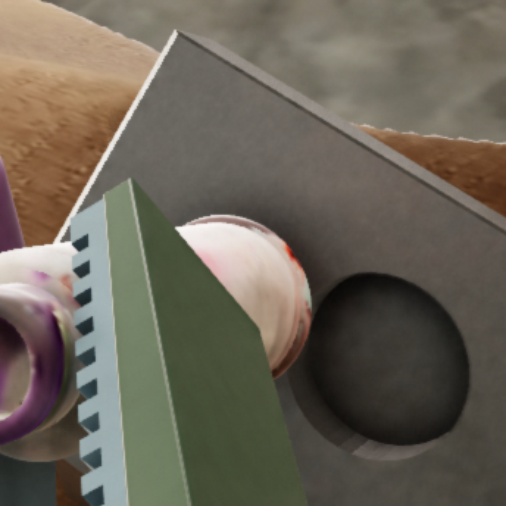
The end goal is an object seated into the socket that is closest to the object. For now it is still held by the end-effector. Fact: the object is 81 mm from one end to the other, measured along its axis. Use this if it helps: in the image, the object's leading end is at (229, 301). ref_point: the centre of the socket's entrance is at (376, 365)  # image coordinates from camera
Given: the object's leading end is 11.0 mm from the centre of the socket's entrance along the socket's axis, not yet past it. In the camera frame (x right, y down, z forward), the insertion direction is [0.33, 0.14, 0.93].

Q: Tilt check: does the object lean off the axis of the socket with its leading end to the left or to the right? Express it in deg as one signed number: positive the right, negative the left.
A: 0

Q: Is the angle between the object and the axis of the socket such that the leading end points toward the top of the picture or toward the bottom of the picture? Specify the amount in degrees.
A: 1° down

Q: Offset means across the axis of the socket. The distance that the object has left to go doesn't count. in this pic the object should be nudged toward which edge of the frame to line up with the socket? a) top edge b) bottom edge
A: b

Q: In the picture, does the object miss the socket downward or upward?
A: It misses upward in the picture.
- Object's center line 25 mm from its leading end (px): (171, 312)
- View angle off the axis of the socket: 13°
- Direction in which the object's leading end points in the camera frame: [0.33, 0.16, 0.93]
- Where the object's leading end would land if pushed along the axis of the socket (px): (250, 296)
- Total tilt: 1°
